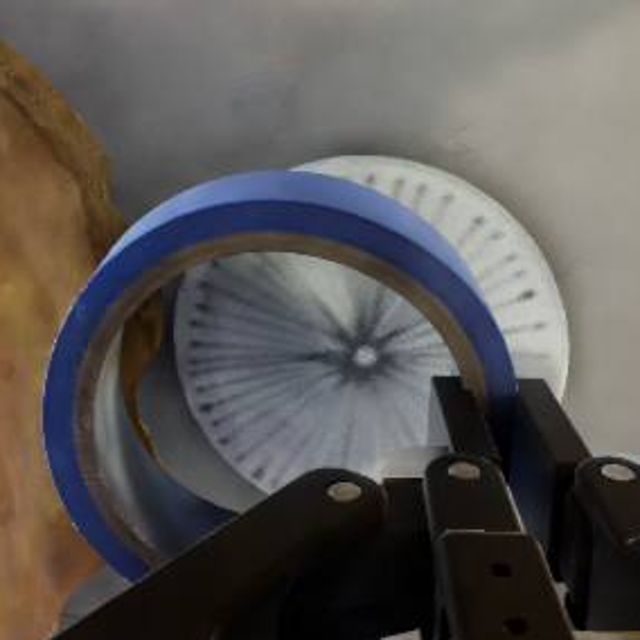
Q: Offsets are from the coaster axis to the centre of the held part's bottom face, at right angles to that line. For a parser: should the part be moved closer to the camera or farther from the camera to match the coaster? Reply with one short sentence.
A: It should be moved farther from the camera.

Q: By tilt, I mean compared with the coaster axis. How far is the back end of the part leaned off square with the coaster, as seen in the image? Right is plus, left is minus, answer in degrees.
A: 7°

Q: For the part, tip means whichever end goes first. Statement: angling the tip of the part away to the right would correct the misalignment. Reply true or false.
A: true

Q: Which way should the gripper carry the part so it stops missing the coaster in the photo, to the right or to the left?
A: It should carry it to the right.
